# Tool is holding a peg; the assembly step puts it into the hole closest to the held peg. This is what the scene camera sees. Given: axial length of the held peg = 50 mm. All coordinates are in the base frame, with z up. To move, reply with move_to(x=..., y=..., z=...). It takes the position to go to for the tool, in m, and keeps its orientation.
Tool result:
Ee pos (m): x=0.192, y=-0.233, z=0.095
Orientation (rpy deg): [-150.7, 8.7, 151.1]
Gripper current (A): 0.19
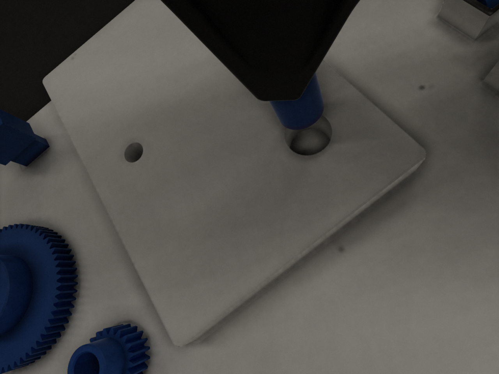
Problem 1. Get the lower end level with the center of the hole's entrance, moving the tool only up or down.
move_to(x=0.192, y=-0.233, z=0.087)

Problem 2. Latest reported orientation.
[-150.7, 8.7, 151.1]

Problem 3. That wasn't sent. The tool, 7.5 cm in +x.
move_to(x=0.267, y=-0.233, z=0.095)
